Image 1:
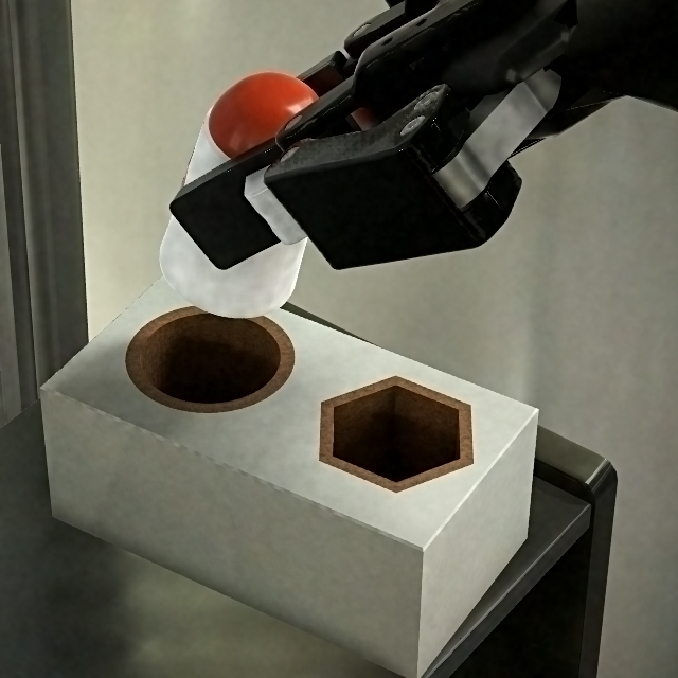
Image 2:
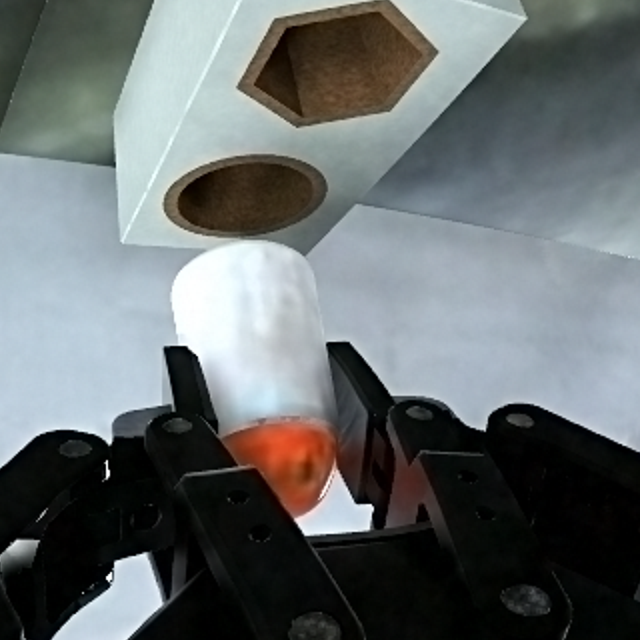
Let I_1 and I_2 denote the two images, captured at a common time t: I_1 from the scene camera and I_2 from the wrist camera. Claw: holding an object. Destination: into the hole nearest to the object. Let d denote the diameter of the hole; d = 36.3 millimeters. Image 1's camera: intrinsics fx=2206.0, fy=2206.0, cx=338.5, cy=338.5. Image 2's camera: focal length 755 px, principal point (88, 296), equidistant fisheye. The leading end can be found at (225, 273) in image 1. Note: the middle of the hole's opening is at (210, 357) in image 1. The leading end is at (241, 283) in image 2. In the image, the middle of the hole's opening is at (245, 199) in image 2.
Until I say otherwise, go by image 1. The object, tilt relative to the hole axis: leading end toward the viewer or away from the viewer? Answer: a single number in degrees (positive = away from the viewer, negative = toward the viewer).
6
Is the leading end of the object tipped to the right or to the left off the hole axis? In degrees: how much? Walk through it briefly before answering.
Leading end at (225, 273)
50 mm back along its center line: (272, 122)
If it were straight, that would be at (221, 106)
The difference has a component of 50.9 px to the right
At about 4.21 px/mm, that's 50.9 / 4.21 = 12.1 mm
Its rear end leans asin(12.1 / 50) = 14° that way, so its leading end points to the left
So: 14° left
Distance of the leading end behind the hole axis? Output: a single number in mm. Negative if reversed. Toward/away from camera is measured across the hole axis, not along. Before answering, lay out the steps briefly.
Image 1: leading end at (225, 273), hole at (210, 357)
Image 2: leading end at (241, 283), hole at (245, 199)
Let g be the gap along the axis, d the offset away from image 1's camera, and s the offset to the right in image 1
s ≈ 4.6 mm
In image 1 it looks 21.1 mm out along the axis: 0.77 g + 0.64 d = 21.1
In image 2 it looks -3.6 mm across the axis (right is positive): -0.99 d - 0.17 s = -3.6
Solving: g = 25.0 mm, d = 2.8 mm
So: 2.8
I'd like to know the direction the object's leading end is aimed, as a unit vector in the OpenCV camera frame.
[-0.26, 0.69, 0.67]
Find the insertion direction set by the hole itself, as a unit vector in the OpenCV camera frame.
[-0.01, 0.77, 0.64]
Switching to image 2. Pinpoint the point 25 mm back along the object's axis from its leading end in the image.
(256, 370)
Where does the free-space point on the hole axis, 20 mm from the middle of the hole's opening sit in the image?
(254, 269)
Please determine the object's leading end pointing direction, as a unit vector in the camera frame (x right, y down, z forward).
[-0.01, -0.79, 0.61]
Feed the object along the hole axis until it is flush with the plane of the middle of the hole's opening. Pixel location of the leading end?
(230, 194)
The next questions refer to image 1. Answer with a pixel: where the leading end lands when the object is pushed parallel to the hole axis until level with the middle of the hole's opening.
(227, 349)
